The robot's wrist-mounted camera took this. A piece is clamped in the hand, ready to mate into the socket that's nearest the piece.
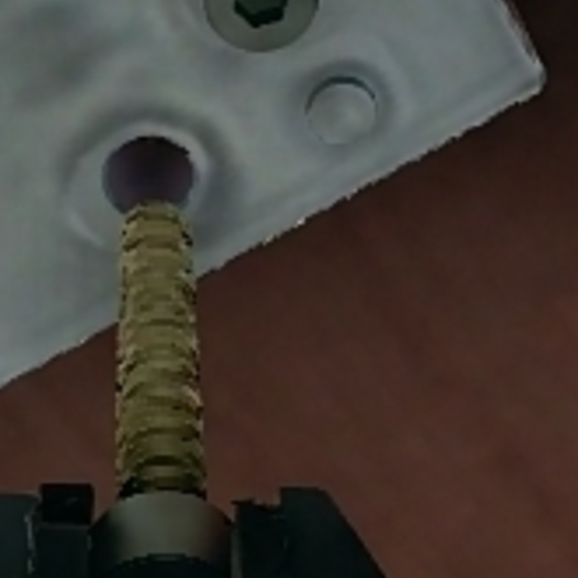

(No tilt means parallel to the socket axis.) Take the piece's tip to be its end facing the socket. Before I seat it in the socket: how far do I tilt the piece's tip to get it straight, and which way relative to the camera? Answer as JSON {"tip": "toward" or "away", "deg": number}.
{"tip": "away", "deg": 4}

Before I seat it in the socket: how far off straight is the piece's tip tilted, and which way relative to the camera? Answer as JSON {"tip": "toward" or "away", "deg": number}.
{"tip": "toward", "deg": 4}

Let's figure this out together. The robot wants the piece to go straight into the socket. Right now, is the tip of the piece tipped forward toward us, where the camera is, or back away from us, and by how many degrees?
Forward toward us, 4 degrees.

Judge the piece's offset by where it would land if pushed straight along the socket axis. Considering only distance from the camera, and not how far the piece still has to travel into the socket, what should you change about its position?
Move it farther from the camera

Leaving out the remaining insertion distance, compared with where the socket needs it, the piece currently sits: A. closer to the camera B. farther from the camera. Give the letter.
A

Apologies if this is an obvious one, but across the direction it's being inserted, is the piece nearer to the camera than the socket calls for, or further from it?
nearer
